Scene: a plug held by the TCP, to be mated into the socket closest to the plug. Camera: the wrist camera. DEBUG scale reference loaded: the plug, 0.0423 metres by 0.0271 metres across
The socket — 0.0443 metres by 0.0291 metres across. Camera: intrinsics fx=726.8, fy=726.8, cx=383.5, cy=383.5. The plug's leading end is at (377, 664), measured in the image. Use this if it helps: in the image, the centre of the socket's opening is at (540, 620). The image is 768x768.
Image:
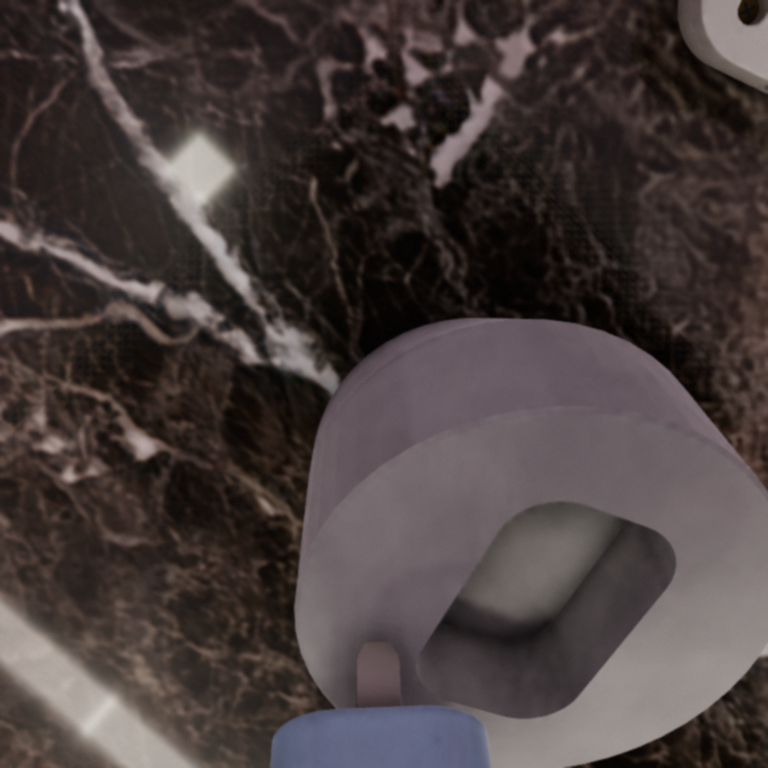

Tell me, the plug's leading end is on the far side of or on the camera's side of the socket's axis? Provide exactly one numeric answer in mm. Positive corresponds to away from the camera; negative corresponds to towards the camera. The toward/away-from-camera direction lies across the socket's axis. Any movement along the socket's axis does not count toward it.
1

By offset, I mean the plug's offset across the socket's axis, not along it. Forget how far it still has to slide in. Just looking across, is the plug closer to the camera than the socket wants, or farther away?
farther away

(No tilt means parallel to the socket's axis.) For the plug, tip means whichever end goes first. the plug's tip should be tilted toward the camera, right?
no

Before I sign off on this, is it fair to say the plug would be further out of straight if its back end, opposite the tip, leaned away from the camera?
Yes

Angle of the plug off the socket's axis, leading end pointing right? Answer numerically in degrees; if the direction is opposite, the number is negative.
1

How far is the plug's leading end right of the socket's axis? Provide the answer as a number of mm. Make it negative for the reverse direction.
-26

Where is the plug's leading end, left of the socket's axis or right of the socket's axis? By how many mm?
left, 26 mm

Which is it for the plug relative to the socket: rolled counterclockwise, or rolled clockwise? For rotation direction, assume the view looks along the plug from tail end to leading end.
counterclockwise
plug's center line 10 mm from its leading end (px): (379, 730)
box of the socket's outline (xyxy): [417, 501, 676, 718]
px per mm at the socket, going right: 6.5
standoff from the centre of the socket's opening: 3 mm
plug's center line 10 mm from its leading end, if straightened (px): (379, 721)
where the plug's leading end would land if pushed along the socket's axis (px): (377, 647)
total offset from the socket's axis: 26 mm
